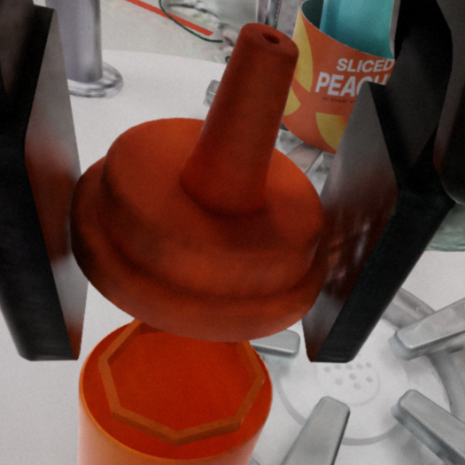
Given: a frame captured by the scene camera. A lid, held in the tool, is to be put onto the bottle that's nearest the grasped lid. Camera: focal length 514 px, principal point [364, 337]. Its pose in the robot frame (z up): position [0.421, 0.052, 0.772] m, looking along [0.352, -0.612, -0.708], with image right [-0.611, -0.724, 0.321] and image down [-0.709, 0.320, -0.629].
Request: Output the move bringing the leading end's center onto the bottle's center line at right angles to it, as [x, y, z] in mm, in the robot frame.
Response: [0.4, 0.6, 0.0]
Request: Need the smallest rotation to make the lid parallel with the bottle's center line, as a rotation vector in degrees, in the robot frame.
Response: [-1, 4, 0]
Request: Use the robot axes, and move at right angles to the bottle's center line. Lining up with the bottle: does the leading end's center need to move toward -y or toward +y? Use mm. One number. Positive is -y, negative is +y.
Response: -1
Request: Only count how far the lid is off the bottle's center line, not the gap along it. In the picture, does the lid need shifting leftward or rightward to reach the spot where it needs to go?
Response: It needs shifting leftward.
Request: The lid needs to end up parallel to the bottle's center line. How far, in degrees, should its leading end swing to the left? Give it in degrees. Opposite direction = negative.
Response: -3
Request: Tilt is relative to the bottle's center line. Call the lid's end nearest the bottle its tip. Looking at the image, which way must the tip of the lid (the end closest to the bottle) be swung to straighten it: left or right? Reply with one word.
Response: right
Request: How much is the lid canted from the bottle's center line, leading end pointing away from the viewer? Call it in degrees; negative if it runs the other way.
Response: 3
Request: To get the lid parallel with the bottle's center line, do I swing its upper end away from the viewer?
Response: Yes
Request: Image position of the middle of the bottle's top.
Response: [186, 367]
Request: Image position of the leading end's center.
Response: [207, 247]
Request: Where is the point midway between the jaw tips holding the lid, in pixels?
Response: [204, 313]
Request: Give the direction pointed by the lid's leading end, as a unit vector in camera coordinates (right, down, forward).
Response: [-0.38, 0.58, 0.72]
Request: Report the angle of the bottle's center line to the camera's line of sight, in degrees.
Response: 36°
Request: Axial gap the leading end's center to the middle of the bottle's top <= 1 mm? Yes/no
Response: No
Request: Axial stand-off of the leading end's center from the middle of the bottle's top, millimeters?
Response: 30 mm
